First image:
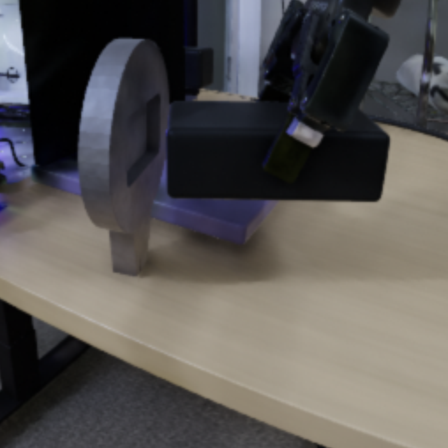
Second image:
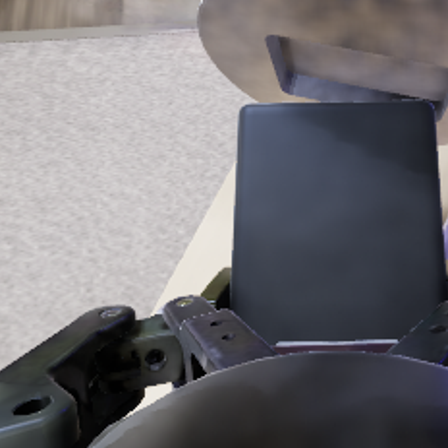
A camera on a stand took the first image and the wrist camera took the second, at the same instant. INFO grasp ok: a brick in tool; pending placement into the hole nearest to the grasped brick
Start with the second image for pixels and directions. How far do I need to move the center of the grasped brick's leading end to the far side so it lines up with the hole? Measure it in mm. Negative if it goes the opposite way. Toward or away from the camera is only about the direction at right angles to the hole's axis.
-3

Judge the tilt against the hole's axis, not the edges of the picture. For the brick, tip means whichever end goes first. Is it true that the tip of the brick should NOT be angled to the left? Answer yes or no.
yes

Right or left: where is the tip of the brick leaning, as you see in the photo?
left

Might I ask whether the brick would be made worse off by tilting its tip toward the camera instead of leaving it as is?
No

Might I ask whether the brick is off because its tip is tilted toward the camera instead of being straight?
No
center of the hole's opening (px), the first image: x=145, y=137
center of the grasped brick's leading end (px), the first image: x=168, y=146
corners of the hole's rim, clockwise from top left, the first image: x=126, y=118, x=160, y=91, x=159, y=152, x=127, y=189
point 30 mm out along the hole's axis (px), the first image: x=186, y=141
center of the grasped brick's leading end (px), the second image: x=337, y=124
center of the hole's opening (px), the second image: x=361, y=83
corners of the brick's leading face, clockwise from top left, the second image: x=240, y=100, x=432, y=96, x=415, y=142, x=262, y=145
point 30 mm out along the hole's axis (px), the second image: x=346, y=149
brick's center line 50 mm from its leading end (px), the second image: x=339, y=240
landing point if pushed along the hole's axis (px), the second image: x=347, y=83
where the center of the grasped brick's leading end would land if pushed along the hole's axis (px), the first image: x=142, y=143

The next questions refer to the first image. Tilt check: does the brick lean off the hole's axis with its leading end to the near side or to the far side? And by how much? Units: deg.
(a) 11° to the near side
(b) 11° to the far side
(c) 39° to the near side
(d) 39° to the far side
a

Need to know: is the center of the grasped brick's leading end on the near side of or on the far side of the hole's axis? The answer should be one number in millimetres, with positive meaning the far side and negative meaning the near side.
-5

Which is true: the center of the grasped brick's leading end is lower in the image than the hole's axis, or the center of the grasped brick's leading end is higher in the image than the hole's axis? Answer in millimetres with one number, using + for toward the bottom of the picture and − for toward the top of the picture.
+4
